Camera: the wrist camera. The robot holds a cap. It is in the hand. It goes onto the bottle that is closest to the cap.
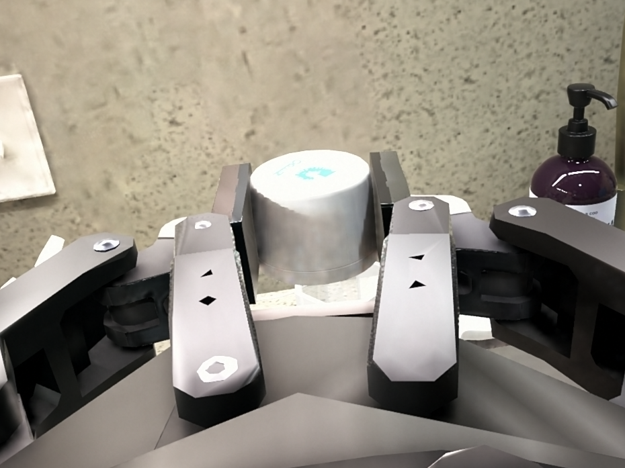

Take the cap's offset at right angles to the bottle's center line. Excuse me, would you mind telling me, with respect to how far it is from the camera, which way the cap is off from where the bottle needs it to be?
Too near the camera
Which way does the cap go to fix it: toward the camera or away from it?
Away from the camera, 2.0 mm.
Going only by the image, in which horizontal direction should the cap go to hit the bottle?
Rightward
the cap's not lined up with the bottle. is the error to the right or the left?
to the left
